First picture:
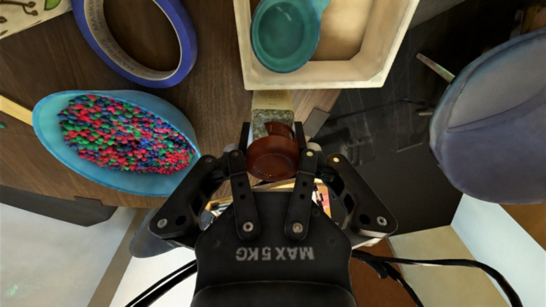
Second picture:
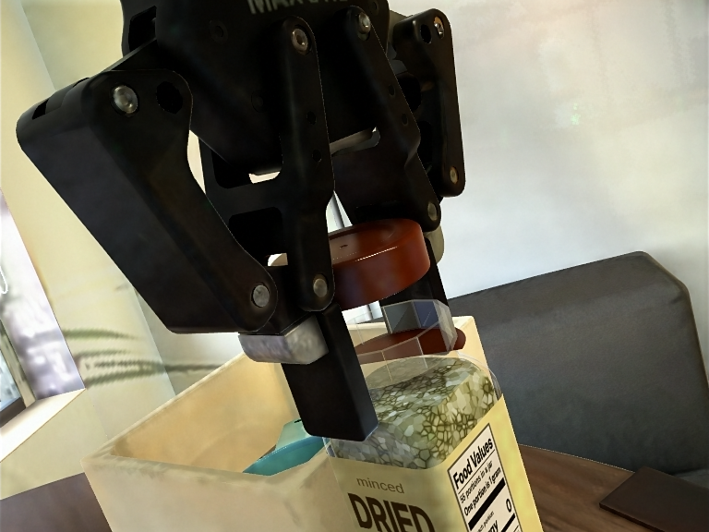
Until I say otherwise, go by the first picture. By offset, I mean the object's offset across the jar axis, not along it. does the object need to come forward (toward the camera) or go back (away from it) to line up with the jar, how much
back, 4.4 mm
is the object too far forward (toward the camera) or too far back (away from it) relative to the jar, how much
too far forward, 4.4 mm
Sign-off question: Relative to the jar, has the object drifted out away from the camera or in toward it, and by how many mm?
In toward the camera, 4.4 mm
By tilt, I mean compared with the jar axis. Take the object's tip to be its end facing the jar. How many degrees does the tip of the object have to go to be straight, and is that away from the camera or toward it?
3°, away from the camera
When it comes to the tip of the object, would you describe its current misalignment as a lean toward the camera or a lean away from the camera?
Toward
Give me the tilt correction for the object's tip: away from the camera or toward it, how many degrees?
Away from the camera, 3°
